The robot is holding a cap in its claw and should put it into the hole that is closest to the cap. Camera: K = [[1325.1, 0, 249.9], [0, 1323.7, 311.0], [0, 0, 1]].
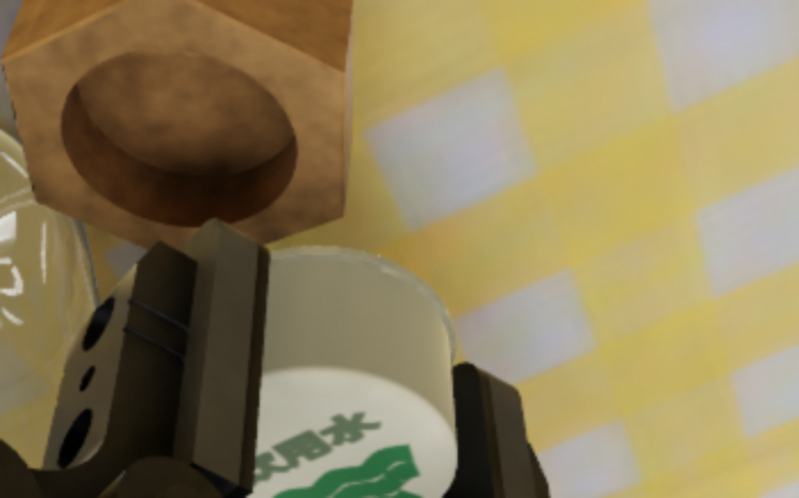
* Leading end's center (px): (323, 340)
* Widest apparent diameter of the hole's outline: 240 px
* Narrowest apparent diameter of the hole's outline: 173 px
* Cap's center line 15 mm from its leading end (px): (317, 438)
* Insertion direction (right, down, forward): [0.12, -0.76, 0.64]
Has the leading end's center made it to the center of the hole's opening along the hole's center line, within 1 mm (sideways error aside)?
No
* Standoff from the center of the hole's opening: 31.1 mm
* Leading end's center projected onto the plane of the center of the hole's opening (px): (343, 161)
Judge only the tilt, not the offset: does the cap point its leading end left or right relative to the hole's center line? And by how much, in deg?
Left, 2 degrees
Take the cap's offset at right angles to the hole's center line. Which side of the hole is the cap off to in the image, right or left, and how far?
Right, 22.4 mm
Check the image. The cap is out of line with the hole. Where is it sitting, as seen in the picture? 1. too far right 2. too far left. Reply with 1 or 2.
1
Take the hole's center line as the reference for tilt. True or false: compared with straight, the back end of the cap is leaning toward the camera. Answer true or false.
true
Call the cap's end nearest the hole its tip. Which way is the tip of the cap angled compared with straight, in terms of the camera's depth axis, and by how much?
Away from the camera, 4°
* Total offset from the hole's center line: 22.5 mm
